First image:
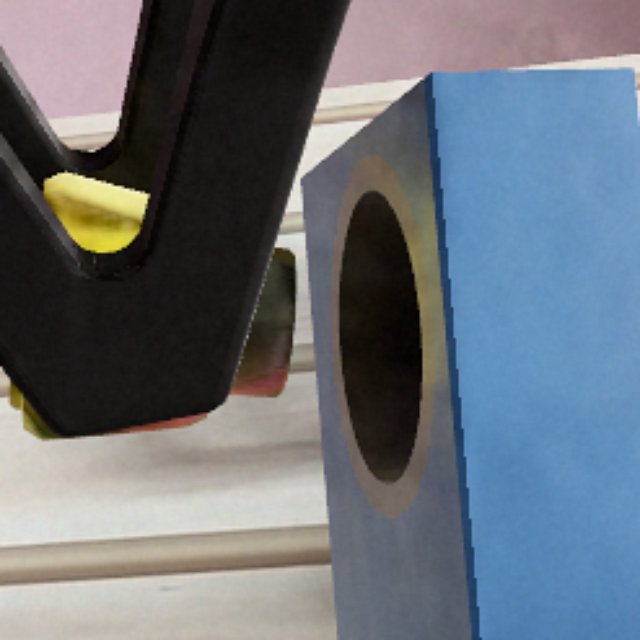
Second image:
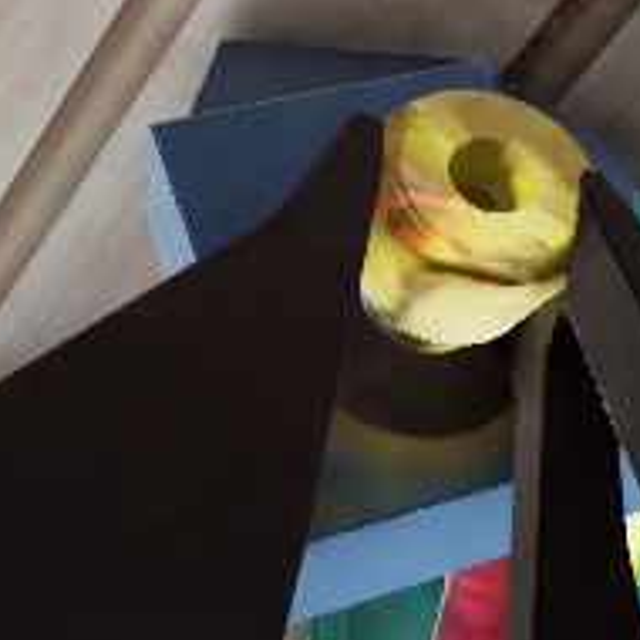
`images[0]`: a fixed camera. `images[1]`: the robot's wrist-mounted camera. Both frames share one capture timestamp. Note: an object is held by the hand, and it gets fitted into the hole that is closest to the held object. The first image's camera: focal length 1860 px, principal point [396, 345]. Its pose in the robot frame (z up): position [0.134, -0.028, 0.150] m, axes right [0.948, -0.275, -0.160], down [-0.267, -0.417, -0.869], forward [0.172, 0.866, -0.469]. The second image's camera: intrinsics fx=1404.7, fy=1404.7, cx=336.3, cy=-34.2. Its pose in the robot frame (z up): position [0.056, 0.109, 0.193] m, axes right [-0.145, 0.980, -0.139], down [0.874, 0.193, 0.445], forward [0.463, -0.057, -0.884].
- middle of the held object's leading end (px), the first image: [287, 324]
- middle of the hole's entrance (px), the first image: [377, 338]
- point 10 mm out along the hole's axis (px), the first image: [268, 345]
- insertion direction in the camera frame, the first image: [0.96, -0.06, 0.28]
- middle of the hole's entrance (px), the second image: [417, 326]
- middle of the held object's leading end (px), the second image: [422, 296]
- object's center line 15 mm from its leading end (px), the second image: [466, 219]
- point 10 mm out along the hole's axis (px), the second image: [431, 271]
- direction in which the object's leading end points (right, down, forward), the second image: [-0.25, 0.67, 0.70]
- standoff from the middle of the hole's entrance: 8.5 mm
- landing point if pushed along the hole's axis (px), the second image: [410, 342]
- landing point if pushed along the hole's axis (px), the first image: [380, 319]
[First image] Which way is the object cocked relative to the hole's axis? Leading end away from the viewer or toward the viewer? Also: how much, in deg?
toward, 6.3°
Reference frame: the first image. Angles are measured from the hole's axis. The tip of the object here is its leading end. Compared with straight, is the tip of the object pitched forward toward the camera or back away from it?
The tip is pitched forward toward the camera.
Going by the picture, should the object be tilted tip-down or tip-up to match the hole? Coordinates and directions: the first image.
tip-up
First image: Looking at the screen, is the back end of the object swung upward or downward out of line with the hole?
upward
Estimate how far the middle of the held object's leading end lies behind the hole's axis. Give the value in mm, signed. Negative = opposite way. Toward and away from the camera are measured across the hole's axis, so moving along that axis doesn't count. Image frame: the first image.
-1.3
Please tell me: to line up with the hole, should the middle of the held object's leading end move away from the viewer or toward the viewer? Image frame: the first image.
away
